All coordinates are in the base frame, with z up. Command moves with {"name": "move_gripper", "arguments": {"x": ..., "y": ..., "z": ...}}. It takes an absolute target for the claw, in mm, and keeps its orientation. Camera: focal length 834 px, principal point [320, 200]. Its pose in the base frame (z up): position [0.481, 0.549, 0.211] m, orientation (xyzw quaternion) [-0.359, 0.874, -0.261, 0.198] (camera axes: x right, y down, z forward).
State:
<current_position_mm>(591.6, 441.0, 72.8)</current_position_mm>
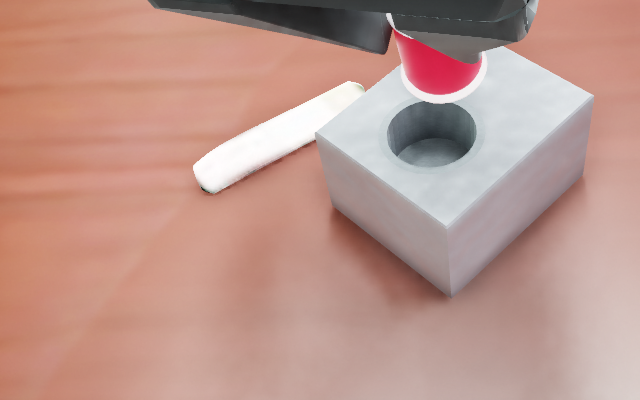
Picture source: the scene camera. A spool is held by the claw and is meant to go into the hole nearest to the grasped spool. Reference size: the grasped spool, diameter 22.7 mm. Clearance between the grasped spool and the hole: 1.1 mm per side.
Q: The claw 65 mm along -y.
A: {"name": "move_gripper", "arguments": {"x": 591.6, "y": 376.0, "z": 72.8}}
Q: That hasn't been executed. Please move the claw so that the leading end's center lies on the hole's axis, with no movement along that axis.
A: {"name": "move_gripper", "arguments": {"x": 590.5, "y": 448.5, "z": 72.8}}
